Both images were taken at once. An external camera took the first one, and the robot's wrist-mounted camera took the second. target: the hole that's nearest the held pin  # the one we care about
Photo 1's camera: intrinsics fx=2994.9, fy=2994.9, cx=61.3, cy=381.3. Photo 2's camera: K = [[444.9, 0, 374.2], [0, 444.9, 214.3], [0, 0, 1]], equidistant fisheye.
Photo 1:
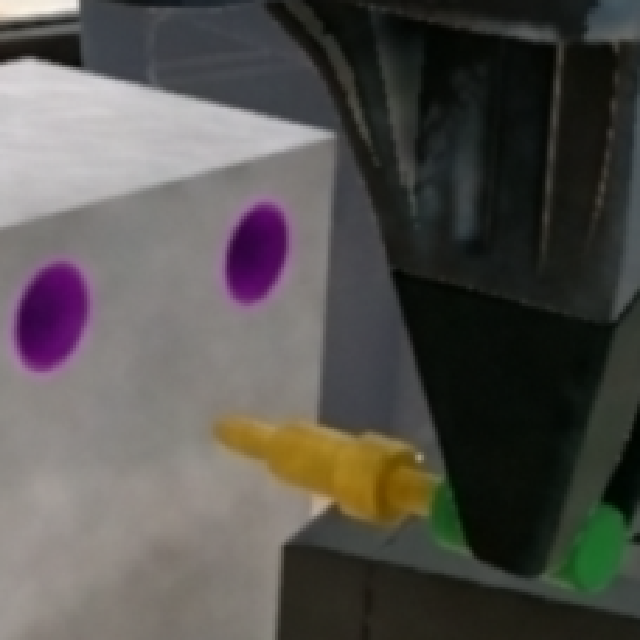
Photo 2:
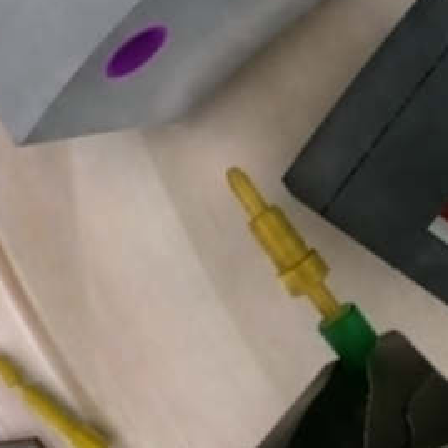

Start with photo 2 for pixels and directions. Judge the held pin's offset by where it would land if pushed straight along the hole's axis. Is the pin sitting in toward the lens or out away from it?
out
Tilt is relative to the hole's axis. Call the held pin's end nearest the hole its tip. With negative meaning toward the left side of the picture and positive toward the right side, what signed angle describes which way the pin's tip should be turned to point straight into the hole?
-5°
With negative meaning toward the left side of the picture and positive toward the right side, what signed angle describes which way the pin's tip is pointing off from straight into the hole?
+5°
